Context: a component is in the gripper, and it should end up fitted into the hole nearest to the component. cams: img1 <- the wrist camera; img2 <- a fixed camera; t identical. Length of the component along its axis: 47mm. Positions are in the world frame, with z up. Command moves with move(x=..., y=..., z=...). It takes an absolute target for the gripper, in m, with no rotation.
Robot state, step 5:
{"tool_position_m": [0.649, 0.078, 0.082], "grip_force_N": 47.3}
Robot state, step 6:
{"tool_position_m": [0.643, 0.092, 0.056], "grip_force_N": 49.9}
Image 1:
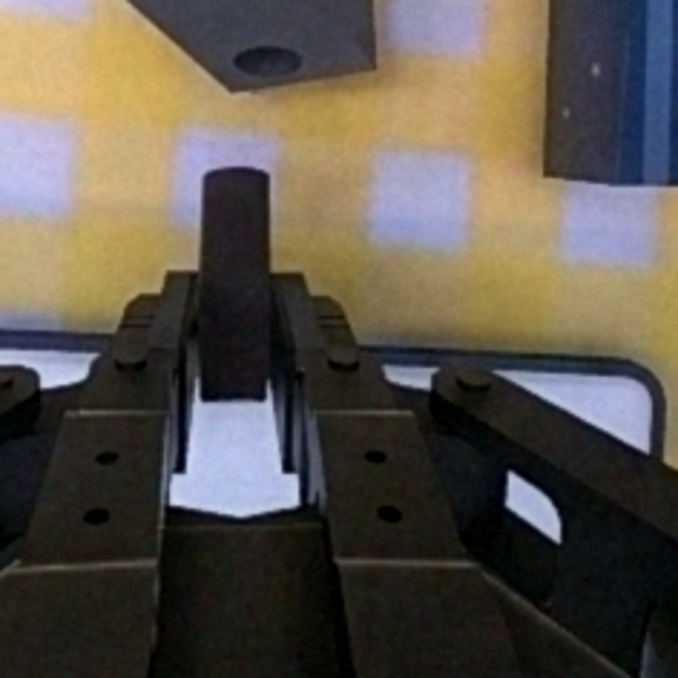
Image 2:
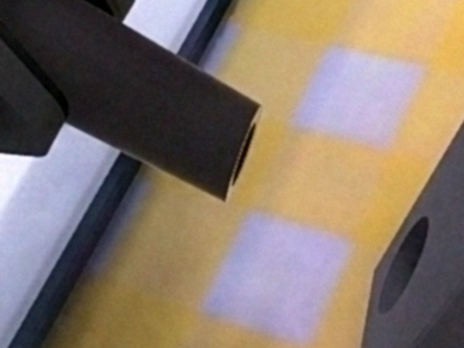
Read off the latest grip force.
49.9 N
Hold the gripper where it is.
move(x=0.643, y=0.092, z=0.056)
